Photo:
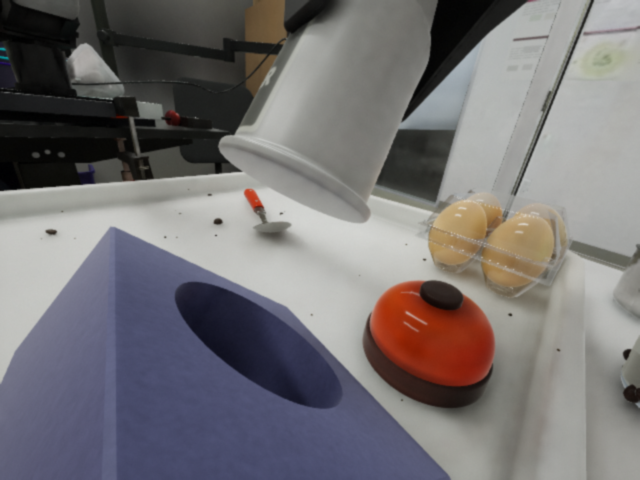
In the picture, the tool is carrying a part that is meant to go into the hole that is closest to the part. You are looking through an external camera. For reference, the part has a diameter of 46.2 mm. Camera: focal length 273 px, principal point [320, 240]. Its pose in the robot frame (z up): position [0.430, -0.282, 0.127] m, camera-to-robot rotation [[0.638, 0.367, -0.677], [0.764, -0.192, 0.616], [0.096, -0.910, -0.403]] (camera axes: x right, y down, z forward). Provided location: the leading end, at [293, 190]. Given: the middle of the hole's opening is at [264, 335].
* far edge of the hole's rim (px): [270, 312]
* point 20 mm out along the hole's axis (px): [306, 273]
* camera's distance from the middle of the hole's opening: 7.9 cm
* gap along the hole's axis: 3.74 cm
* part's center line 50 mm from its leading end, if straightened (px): [387, 58]
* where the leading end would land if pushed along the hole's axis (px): [217, 298]
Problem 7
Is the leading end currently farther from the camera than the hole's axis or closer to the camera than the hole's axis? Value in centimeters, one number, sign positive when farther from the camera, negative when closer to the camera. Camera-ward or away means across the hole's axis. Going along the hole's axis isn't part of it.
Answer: 0.44
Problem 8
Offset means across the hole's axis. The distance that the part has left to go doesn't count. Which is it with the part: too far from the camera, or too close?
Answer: Too far from the camera, 4.4 mm.
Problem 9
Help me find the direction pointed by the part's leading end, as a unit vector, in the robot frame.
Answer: [0.08, -0.52, -0.85]
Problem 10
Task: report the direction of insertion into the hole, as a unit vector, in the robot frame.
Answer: [0.00, -0.64, -0.77]
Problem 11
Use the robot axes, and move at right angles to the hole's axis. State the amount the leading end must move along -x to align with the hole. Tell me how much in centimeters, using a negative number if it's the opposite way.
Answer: -1.41
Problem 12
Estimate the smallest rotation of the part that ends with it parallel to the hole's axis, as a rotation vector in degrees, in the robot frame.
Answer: [-8, 4, -3]
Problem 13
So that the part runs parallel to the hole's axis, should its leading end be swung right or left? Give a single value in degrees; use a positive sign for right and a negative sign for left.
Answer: -9
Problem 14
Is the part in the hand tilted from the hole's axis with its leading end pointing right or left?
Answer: right
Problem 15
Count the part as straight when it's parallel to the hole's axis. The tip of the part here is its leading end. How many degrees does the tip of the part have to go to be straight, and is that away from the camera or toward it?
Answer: 2°, toward the camera
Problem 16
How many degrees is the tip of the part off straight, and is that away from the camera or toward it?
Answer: 2°, away from the camera
